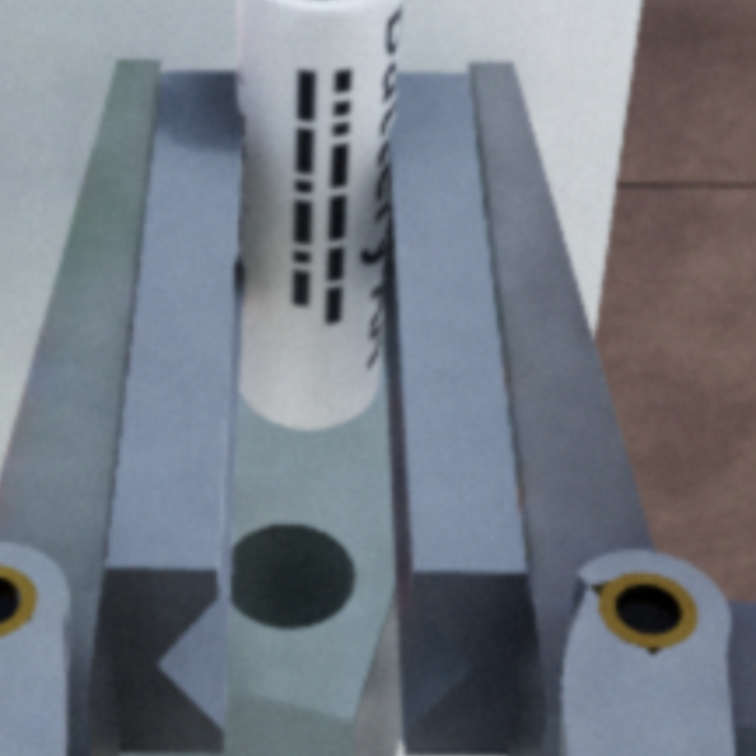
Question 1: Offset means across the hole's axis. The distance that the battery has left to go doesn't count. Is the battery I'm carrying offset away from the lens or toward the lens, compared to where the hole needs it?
It's offset toward the lens.

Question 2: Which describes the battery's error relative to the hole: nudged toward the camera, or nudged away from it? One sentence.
It's nudged toward the camera.

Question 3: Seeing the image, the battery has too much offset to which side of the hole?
The right

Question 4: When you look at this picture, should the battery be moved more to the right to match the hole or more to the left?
left

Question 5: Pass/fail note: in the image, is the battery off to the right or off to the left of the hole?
Off to the right
